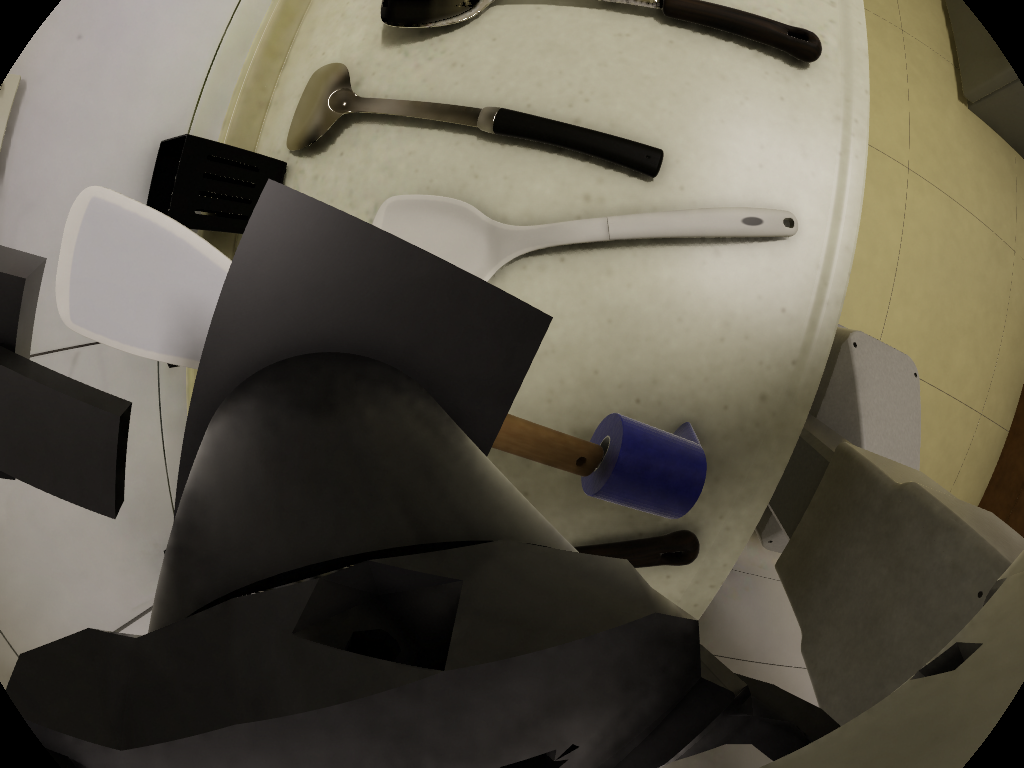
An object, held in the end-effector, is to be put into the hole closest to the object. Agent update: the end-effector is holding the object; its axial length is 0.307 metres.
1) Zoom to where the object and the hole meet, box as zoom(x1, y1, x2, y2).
zoom(480, 380, 620, 520)
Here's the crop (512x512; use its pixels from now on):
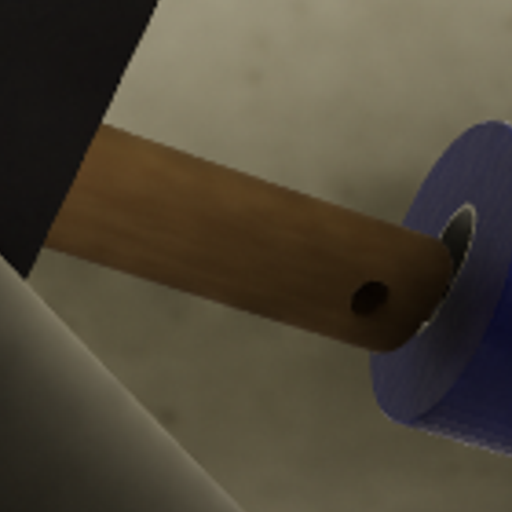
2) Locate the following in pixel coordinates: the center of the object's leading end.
[425, 302]
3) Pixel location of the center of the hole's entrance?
[441, 269]
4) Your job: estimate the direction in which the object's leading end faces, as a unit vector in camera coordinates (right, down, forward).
[0.83, 0.34, 0.44]
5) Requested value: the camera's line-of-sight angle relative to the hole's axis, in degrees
68.0
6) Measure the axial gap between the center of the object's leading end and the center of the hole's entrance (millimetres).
3
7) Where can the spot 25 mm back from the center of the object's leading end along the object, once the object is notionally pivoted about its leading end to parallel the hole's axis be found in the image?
[282, 254]
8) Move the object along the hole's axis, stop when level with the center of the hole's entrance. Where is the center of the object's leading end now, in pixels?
[442, 307]
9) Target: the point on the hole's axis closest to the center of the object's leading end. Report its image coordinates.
[424, 263]
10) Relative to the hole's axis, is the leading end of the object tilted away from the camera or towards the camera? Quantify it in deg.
19.4° away
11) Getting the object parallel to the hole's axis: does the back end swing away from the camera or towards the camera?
away
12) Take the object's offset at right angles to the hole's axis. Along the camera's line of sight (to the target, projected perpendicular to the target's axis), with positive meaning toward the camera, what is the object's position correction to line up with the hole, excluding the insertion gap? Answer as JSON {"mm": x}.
{"mm": -6}
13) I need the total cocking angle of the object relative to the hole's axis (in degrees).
19.4
